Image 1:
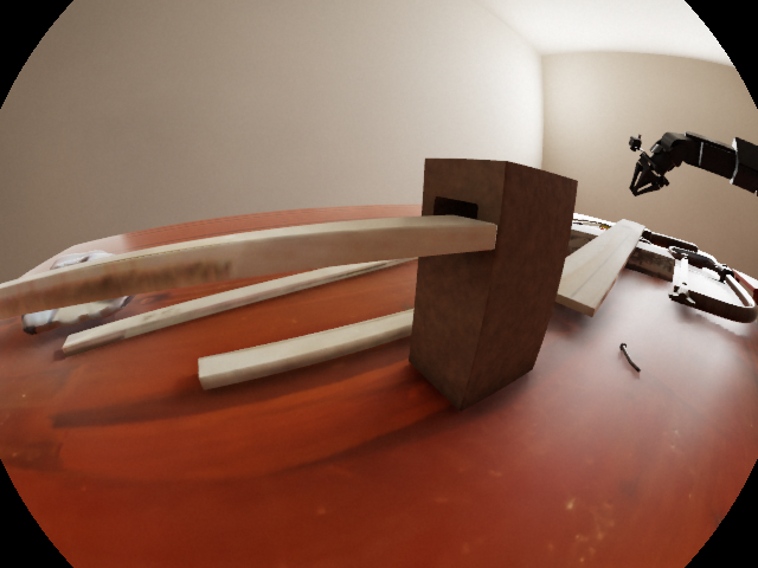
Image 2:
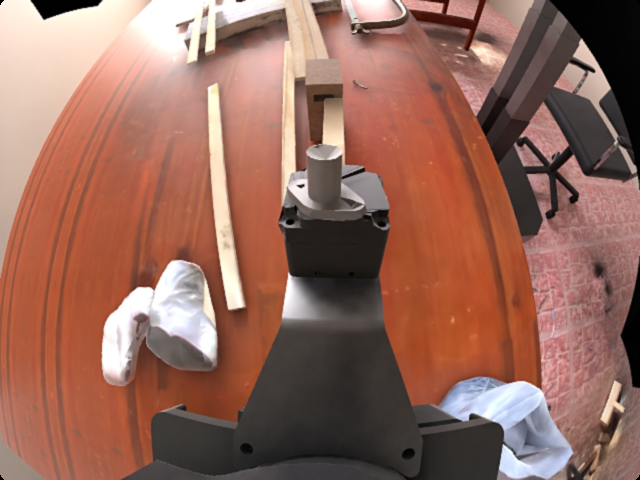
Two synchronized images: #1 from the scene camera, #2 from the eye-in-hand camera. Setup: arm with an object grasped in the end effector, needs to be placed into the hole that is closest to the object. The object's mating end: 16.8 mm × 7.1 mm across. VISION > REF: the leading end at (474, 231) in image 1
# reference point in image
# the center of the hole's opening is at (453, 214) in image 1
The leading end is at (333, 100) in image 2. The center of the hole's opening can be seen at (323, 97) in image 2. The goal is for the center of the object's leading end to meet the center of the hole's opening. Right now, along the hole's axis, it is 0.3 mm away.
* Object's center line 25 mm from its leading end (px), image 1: (388, 235)
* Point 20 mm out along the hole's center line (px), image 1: (392, 215)
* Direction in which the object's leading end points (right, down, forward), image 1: [0.91, -0.13, 0.40]
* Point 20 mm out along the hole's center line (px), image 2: (324, 112)
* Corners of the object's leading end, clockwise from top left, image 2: (324, 97), (342, 97), (342, 102), (324, 102)
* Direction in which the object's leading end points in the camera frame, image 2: [0.03, -0.94, 0.34]
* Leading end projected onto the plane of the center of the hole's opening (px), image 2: (333, 99)
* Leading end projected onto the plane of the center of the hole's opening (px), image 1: (475, 231)
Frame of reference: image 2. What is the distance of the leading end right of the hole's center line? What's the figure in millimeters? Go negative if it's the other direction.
8.8
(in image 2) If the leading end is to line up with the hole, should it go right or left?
Left
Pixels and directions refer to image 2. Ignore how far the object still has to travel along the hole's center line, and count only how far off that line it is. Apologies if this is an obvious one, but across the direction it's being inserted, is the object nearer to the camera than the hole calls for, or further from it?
further
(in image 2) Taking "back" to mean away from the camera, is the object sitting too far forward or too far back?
too far back
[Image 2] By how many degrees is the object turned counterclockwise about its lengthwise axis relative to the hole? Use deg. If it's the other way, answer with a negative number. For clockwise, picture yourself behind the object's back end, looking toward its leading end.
2
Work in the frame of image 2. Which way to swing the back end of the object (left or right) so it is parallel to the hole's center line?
Right
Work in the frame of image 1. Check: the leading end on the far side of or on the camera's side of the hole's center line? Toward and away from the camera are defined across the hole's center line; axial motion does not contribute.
Camera's side
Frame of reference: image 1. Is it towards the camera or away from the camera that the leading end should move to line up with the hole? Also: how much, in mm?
8.1 mm away
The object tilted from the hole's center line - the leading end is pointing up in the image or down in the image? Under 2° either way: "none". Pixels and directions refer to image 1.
none
